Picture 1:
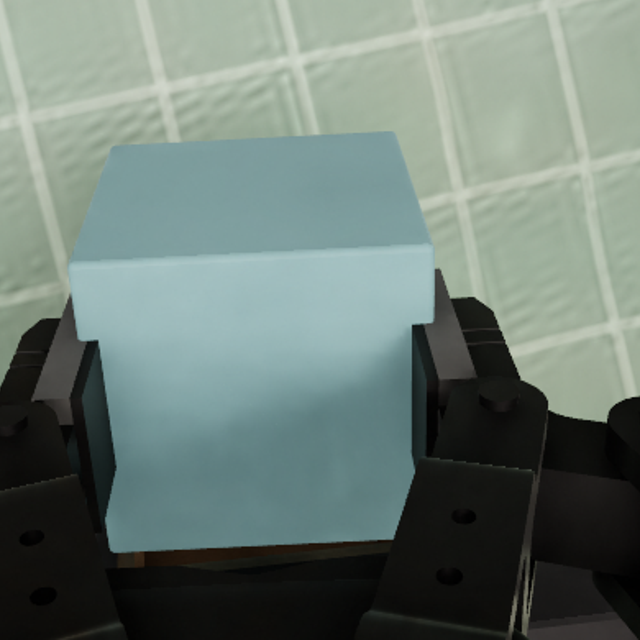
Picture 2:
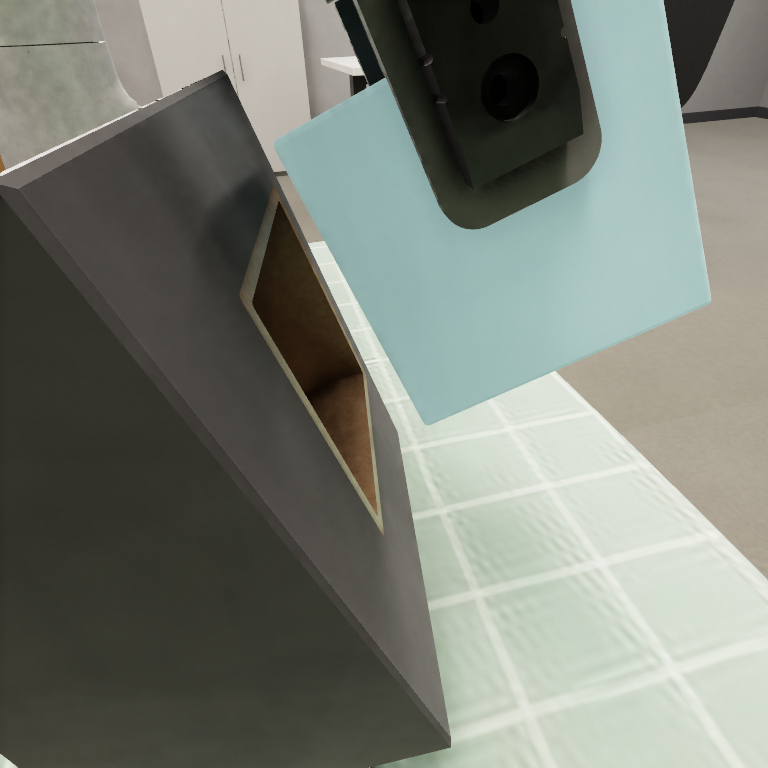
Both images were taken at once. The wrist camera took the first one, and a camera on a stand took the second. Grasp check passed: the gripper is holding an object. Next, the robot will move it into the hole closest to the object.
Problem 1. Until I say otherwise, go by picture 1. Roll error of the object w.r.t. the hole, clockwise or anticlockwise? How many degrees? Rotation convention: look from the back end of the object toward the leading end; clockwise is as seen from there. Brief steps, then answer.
Across its leading end, its midline runs from [126, 462] to [411, 448]
Matched to the hole, that would run from [125, 472] to [408, 438]
So it's rolled about 7° clockwise
Answer: 7 degrees clockwise
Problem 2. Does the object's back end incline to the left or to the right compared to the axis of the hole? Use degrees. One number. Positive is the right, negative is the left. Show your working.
Leading end at [268, 455]
50 mm back along its center line: [252, 193]
If it were straight, that would be at [255, 183]
The difference has a component of 4.1 px to the left
At about 6.25 px/mm, that's 4.1 / 6.25 = 0.7 mm
Its back end leans asin(0.7 / 50) = 1° that way, so its leading end points to the right
Answer: -1
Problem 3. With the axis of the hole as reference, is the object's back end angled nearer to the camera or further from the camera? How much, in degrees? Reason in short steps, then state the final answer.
Leading end at [268, 455]
50 mm back along its center line: [252, 193]
If it were straight, that would be at [255, 183]
The difference has a component of 7.8 px nearer to the camera
At about 1.69 px/mm, that's 7.8 / 1.69 = 4.6 mm
Its back end leans asin(4.6 / 50) = 5° that way, so its leading end points further from the camera
Answer: 5 degrees nearer
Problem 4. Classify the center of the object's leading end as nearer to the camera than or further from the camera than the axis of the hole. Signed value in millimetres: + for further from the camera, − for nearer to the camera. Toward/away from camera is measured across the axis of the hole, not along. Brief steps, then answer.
Picture 1: leading end at [268, 455], hole at [267, 477]
Picture 2: leading end at [357, 262], hole at [325, 349]
Let g be the gap along the axis, d the offset away from picture 1's camera, and s the offset to the right in picture 1
s ≈ 0.4 mm
In picture 1 it looks 3.9 mm out along the axis: 0.86 g + 0.51 d = 3.9
In picture 2 it looks -14.1 mm across the axis (down is positive): 0.91 d + 0.41 s = -14.1
Solving: g = 13.8 mm, d = -15.7 mm
Answer: -15.7
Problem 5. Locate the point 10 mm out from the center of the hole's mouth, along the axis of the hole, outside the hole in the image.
[265, 432]
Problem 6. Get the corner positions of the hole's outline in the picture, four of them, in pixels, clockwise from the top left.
[132, 428], [371, 405], [432, 537], [134, 569]
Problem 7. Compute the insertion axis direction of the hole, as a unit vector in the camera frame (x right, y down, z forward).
[0.04, 0.93, 0.37]
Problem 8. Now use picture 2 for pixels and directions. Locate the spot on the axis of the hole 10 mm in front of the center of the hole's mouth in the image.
[368, 334]
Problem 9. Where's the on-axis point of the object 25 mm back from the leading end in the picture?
[474, 202]
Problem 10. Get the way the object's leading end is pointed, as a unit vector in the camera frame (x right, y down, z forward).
[-0.90, 0.41, 0.17]
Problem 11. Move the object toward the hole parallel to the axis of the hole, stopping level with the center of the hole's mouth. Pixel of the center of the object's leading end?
[294, 286]
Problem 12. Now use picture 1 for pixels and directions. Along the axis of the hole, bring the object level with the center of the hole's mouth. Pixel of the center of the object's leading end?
[272, 521]
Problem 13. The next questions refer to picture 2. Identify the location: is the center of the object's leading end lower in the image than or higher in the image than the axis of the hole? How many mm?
14.5 mm higher
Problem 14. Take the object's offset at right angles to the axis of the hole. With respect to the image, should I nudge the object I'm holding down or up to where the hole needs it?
down
